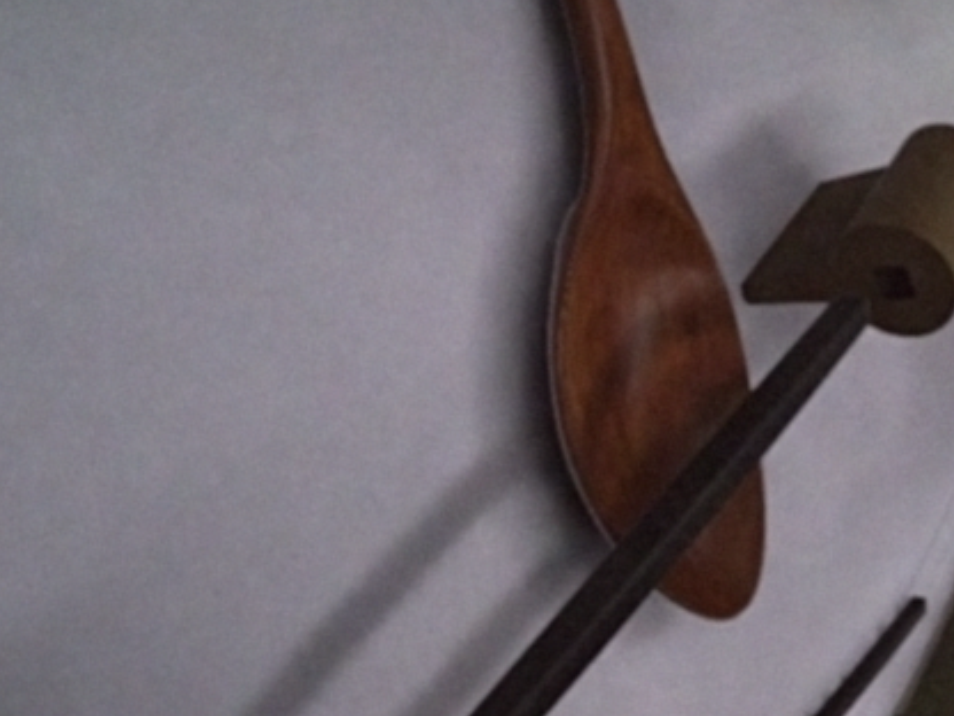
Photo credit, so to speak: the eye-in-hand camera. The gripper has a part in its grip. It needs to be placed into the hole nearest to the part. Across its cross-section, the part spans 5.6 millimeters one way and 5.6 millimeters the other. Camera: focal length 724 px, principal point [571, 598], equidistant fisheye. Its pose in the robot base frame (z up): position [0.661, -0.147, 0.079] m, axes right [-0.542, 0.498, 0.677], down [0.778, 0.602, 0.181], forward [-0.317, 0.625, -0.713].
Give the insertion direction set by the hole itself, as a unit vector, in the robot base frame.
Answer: [-1.00, 0.00, 0.00]

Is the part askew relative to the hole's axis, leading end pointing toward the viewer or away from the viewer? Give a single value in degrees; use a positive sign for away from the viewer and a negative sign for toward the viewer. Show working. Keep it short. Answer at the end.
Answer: Leading end at [855, 306]
50 mm back along its center line: [694, 497]
If it were straight, that would be at [721, 533]
The difference has a component of 13.8 px toward the viewer
At about 4.09 px/mm, that's 13.8 / 4.09 = 3.4 mm
Its tail end leans asin(3.4 / 50) = 4° that way, so its leading end points away from the viewer
Answer: +4

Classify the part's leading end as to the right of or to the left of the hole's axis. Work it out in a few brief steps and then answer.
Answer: Leading end at [855, 306], hole at [893, 283]
Gap along the axis ≈ 6.7 mm
Pushed straight in, it lands at [867, 285]
Its miss has a component of 21.9 px to the left
Scale that way ≈ 6.04 px/mm
Offset = 21.9 / 6.04 = 3.6 mm
Answer: left

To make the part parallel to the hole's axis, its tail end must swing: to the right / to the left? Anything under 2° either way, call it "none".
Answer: right

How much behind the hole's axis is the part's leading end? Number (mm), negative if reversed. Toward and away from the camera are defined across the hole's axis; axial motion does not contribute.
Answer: +3.3

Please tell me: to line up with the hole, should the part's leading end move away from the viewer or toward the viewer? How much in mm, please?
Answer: toward, 3.3 mm

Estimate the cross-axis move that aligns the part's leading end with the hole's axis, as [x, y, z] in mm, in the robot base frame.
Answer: [0.0, -0.2, 4.9]

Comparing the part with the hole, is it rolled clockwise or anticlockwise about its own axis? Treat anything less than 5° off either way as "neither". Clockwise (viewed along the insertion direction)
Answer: clockwise

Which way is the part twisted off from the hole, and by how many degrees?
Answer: Clockwise, 12°

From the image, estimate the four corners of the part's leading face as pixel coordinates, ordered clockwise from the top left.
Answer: [838, 289], [869, 294], [872, 324], [841, 319]

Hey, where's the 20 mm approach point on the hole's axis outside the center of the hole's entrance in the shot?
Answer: [856, 353]

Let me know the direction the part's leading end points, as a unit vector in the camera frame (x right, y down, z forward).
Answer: [0.62, -0.70, 0.36]
